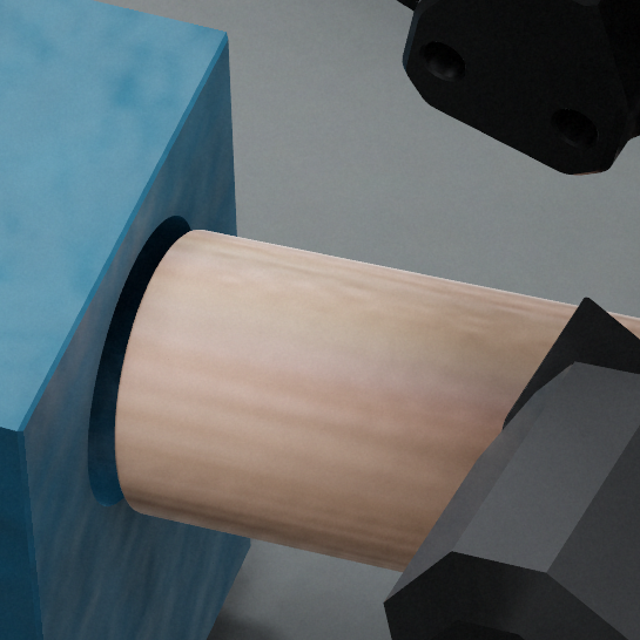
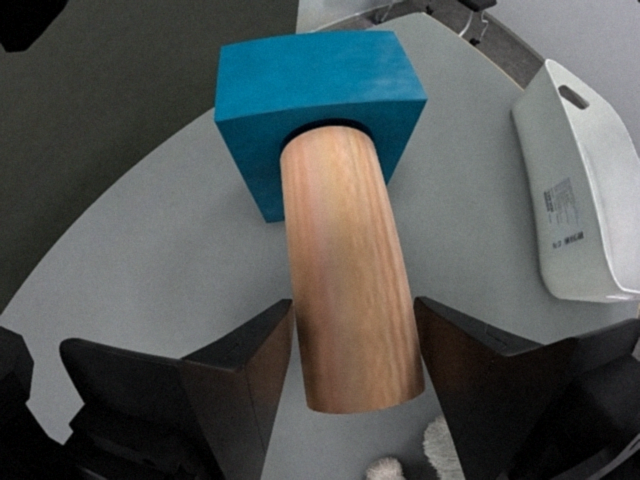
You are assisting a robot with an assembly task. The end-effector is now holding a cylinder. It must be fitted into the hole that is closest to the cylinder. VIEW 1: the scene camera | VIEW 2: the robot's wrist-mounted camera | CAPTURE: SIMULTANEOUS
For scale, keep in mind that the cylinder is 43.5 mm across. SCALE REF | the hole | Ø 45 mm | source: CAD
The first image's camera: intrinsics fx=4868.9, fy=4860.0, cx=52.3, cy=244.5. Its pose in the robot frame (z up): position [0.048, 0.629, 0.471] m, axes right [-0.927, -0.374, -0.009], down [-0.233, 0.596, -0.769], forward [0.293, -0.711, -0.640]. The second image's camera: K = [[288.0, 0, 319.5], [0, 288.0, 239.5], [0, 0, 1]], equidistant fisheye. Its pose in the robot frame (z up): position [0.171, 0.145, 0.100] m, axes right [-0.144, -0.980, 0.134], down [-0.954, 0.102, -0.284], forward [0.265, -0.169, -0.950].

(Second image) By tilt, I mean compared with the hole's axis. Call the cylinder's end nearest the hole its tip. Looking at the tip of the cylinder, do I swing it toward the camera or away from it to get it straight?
Toward

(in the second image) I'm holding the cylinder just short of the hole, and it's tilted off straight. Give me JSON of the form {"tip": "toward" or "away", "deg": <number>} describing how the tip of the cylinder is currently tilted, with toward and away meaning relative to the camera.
{"tip": "away", "deg": 5}

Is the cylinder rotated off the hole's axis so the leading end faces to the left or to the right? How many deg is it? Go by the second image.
0 degrees

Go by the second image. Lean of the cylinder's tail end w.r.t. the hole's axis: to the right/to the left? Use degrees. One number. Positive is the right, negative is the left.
0
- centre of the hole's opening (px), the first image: (142, 361)
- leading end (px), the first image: (170, 371)
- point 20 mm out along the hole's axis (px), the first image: (268, 393)
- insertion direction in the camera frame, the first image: [-0.93, -0.23, 0.29]
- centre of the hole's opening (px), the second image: (327, 149)
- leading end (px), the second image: (327, 157)
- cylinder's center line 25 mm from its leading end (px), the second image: (336, 205)
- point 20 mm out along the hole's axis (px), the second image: (334, 186)
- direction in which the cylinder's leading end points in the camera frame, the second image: [-0.13, -0.93, 0.34]
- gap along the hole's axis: 4.6 mm
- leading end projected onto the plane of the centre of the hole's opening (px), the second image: (326, 149)
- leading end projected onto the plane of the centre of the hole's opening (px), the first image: (142, 364)

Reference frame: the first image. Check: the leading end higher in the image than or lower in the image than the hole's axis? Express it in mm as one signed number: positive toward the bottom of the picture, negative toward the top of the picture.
+0.4
